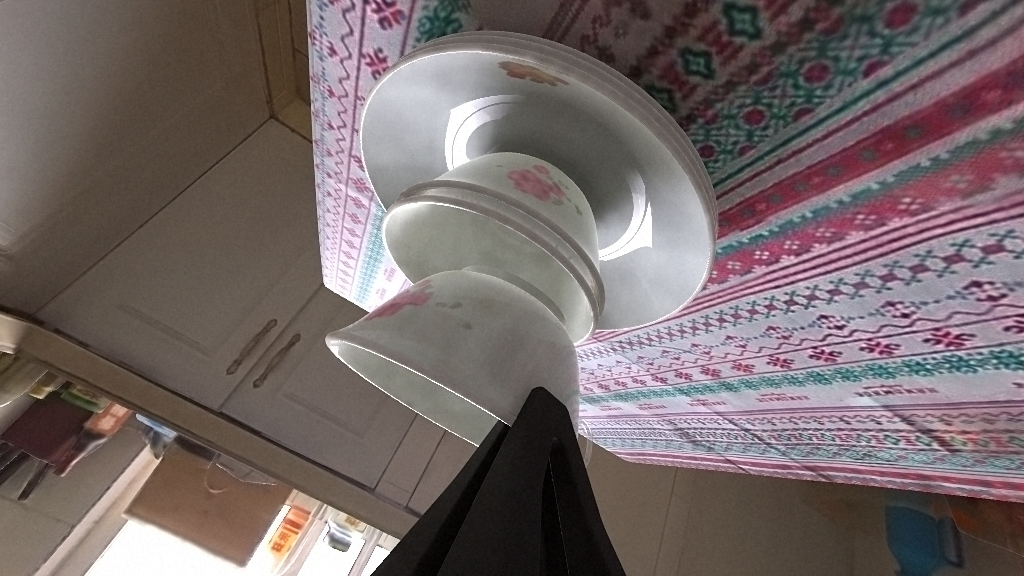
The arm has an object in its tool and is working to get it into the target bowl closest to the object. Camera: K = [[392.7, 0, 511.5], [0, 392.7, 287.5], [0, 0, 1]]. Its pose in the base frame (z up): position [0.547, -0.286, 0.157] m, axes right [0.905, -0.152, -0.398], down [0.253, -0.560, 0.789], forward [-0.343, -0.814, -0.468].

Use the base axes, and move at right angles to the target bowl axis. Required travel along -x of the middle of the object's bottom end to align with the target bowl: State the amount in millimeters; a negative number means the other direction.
+15.4

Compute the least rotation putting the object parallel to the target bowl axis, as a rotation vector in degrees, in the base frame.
[0, 3, 0]

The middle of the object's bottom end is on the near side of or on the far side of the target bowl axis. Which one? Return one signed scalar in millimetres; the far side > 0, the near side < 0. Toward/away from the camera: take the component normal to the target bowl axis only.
-5.3

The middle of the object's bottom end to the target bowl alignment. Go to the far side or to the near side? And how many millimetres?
far side, 5.3 mm

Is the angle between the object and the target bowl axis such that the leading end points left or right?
right

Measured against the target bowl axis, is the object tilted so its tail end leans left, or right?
left

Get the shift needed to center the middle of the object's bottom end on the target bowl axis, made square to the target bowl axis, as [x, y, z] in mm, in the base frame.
[-15.4, 1.2, 0.0]

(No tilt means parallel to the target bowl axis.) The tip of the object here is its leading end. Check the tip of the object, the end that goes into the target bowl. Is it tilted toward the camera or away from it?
Toward the camera

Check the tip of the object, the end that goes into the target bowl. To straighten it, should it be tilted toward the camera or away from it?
Away from it

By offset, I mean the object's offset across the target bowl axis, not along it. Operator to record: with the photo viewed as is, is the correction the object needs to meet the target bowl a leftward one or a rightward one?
Leftward

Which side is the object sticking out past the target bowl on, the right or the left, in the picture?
right
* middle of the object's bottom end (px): (510, 304)
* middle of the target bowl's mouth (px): (483, 287)
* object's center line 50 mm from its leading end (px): (453, 406)
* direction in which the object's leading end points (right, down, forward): [0.44, -0.78, 0.45]
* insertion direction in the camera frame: [0.40, -0.79, 0.47]
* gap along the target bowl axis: 4.1 mm
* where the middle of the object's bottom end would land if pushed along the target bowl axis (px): (514, 297)
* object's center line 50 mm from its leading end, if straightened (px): (459, 408)
